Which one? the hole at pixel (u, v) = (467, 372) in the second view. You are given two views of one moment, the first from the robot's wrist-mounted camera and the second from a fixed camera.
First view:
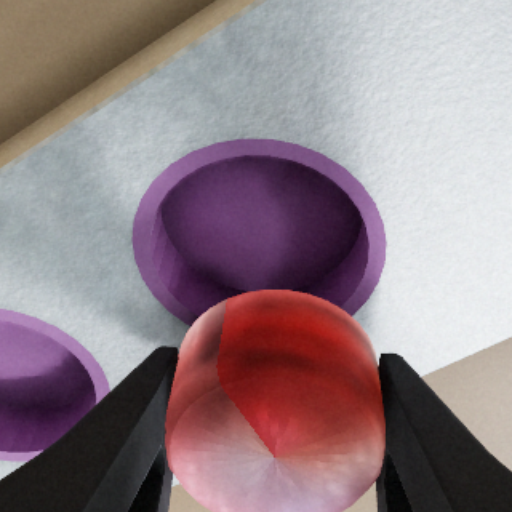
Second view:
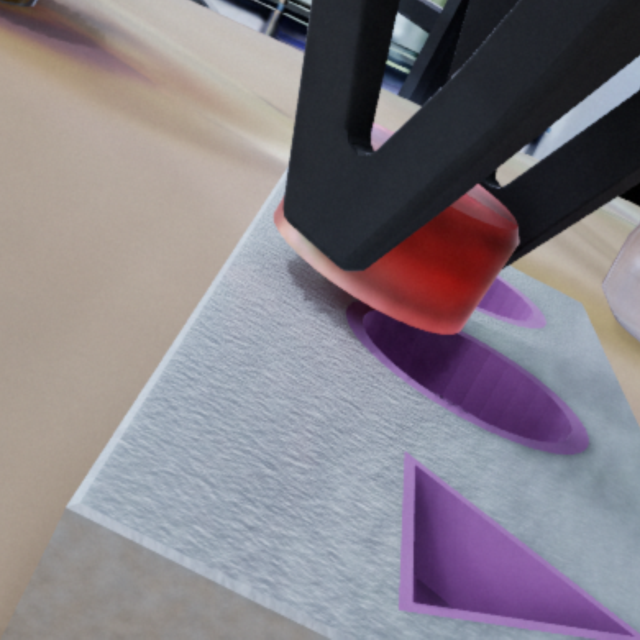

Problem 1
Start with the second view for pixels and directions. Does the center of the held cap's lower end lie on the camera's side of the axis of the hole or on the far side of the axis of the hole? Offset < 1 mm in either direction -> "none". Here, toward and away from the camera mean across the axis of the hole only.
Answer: far side
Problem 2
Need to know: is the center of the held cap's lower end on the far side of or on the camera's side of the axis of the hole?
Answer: far side
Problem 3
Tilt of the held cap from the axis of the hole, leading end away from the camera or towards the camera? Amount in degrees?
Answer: away, 1.6°
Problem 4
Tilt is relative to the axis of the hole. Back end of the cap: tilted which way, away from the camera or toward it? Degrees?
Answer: Toward the camera, 1.6°
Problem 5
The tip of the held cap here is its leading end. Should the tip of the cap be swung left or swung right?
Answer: It should be swung right.
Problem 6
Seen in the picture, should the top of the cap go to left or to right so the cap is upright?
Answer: left
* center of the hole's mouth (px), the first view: [259, 251]
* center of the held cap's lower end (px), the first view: [278, 372]
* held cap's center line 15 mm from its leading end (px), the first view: [276, 445]
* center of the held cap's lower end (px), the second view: [369, 267]
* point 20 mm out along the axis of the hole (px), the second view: [537, 252]
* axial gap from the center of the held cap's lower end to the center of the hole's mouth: 4.8 mm
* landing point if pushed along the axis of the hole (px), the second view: [354, 295]
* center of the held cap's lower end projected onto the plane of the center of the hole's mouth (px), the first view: [278, 351]
